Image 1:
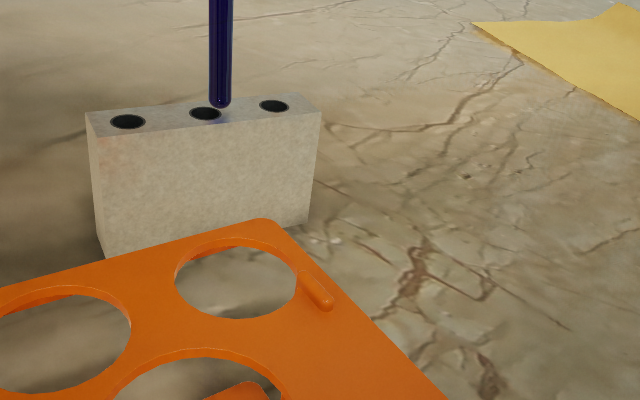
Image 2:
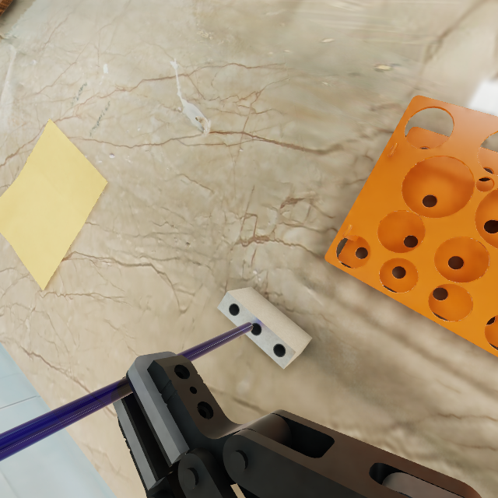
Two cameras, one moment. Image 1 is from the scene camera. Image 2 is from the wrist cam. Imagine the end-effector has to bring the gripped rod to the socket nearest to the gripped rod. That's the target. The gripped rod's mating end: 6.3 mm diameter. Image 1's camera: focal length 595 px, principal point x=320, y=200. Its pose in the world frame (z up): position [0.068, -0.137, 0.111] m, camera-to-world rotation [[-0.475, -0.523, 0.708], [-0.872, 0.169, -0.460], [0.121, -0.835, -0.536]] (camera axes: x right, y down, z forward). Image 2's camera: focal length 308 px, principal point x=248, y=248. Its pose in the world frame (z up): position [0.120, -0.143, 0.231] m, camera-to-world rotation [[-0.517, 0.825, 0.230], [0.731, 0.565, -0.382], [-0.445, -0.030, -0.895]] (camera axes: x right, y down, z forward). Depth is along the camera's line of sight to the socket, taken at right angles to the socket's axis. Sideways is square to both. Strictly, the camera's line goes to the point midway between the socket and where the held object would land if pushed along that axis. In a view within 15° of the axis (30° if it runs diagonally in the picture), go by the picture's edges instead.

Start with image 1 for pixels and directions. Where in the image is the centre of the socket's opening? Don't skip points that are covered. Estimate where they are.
x=205, y=113
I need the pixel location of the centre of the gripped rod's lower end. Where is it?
x=219, y=107
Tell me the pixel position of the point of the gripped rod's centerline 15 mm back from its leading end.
x=220, y=55
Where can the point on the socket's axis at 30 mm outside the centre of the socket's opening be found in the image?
x=207, y=2
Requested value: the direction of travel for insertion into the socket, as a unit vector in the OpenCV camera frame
[-0.12, 0.84, 0.54]
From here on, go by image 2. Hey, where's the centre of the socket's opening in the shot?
x=255, y=329
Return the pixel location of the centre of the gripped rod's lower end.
x=250, y=325
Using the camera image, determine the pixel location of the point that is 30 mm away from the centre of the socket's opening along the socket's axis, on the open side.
x=234, y=339
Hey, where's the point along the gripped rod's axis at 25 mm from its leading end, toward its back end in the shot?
x=232, y=334
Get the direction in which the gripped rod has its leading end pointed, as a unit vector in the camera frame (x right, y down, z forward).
[0.43, 0.02, 0.90]
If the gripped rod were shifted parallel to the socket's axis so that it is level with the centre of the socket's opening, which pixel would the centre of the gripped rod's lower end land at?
x=250, y=325
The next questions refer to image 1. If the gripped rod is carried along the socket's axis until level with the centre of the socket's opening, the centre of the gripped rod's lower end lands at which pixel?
x=219, y=111
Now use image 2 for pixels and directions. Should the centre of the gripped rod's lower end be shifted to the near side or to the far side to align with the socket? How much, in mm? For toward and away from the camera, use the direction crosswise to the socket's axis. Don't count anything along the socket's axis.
near side, 2 mm
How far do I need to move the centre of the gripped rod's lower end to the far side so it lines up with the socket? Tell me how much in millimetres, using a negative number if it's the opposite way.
-2
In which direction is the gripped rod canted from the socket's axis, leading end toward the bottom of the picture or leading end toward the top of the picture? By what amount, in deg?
up, 1°
